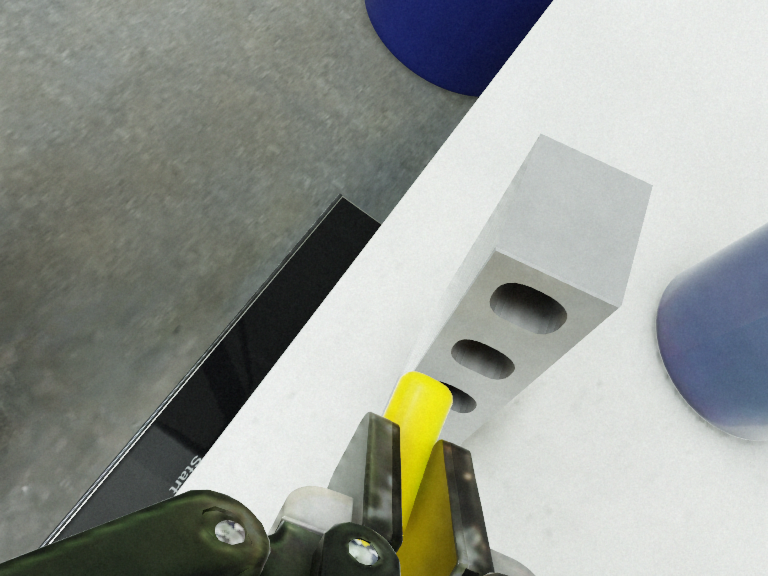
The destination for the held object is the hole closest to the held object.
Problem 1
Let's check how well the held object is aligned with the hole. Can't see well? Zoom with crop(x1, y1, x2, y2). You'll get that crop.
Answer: crop(330, 250, 590, 510)
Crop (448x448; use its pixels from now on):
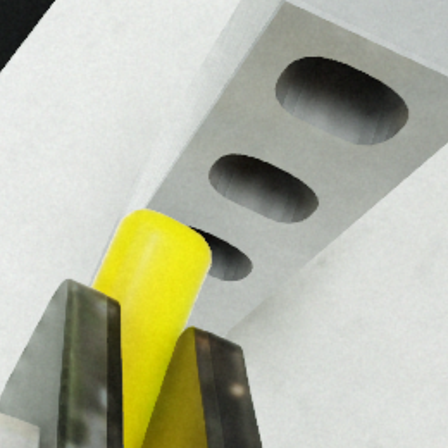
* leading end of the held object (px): (172, 224)
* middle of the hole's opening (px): (261, 189)
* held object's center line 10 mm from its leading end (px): (142, 297)
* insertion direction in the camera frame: [0.38, -0.79, 0.49]
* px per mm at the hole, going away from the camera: 3.5
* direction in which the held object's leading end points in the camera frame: [0.39, -0.86, 0.33]
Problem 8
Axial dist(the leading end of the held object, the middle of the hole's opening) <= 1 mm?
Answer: no
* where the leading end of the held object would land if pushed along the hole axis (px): (200, 155)
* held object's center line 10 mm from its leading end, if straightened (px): (143, 294)
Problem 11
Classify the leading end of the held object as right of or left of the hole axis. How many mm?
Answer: 9 mm left
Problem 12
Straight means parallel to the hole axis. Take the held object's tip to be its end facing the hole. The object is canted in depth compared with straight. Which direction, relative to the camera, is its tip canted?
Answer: Toward the camera
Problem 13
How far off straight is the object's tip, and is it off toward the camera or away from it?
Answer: 10°, toward the camera
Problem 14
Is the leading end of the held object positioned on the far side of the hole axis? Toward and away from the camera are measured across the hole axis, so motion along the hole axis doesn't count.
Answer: no
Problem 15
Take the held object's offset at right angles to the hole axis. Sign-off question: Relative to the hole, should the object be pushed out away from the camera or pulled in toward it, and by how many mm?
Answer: Out away from the camera, 3 mm
